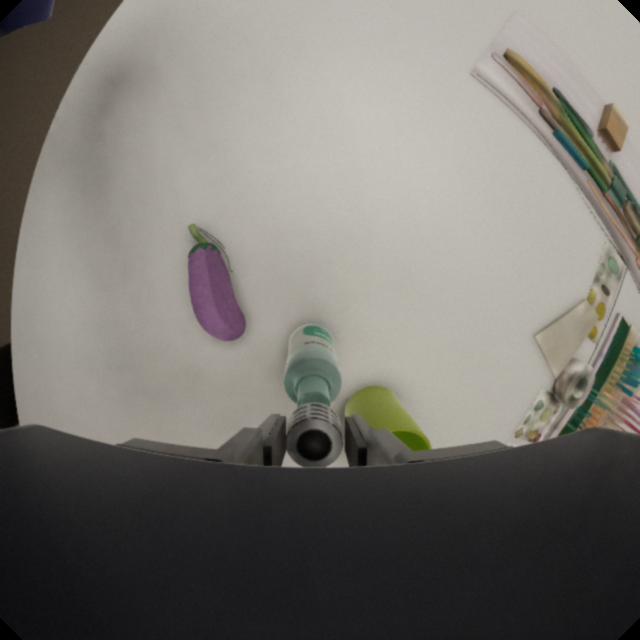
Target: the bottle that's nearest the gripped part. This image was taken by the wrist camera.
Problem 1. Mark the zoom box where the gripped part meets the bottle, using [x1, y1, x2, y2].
[250, 370, 380, 500]
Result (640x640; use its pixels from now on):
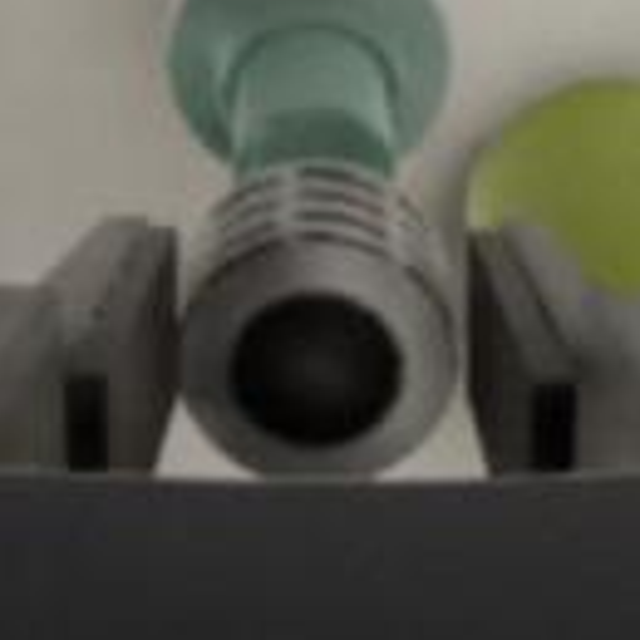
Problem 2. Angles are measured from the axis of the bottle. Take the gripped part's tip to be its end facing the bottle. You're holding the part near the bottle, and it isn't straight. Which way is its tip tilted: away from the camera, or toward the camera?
away
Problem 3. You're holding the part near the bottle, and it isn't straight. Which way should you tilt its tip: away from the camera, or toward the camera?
toward
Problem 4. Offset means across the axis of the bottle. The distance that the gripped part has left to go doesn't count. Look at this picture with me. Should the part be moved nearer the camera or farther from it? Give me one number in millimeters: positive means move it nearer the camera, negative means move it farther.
-4.8 mm
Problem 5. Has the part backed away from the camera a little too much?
No
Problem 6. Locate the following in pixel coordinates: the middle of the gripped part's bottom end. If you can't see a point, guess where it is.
(316,282)
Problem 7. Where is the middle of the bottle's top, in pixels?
(314,176)
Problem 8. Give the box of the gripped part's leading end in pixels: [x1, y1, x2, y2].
[185, 158, 447, 399]
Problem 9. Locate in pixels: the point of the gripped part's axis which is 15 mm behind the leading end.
(316,337)
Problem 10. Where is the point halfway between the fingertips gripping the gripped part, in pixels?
(322,312)
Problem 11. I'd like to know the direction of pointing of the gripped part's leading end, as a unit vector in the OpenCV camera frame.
[-0.02, 0.00, 1.00]
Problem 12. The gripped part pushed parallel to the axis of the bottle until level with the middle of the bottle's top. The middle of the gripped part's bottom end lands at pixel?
(311,143)
